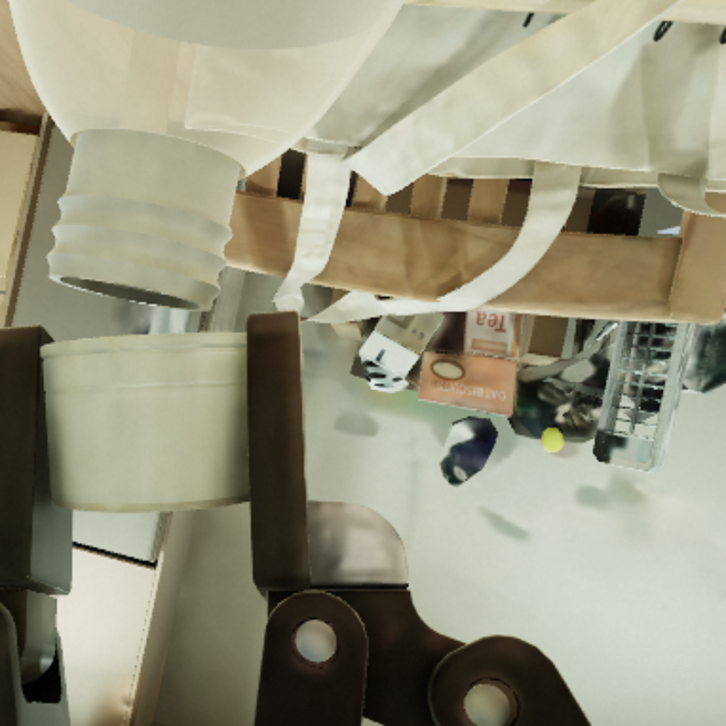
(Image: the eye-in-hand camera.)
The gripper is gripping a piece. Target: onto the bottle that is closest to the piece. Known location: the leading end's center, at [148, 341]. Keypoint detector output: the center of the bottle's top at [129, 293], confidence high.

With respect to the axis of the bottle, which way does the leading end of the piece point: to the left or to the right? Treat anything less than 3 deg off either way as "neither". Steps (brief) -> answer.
Leading end at [148, 341]
20 mm back along its center line: [155, 477]
If it were straight, that would be at [121, 474]
The difference has a component of 33.9 px to the right
At about 6.8 px/mm, that's 33.9 / 6.8 = 5.0 mm
Its tail end leans asin(5.0 / 20) = 14° that way, so its leading end points to the left
Final answer: left

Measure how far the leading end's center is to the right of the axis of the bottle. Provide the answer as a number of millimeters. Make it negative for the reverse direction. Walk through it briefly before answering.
Leading end at [148, 341], bottle at [129, 293]
Gap along the axis ≈ 6.6 mm
Pushed straight on, it lands at [157, 297]
Its miss has a component of 28.3 px to the right
Scale that way ≈ 6.71 px/mm
Offset = 28.3 / 6.71 = 4.2 mm
Final answer: +4.2

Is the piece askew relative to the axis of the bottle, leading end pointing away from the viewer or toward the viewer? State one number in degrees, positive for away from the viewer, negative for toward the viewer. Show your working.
If it were straight, the piece would be seen about 87° from end-on
It's seen about 86° from end-on
Its tail end leans 87 - 86 = 1° toward the viewer, so its leading end points away from the viewer
Final answer: +1
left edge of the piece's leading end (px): [39, 347]
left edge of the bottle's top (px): [47, 277]
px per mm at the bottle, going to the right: 6.6
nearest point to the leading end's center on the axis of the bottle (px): [120, 336]
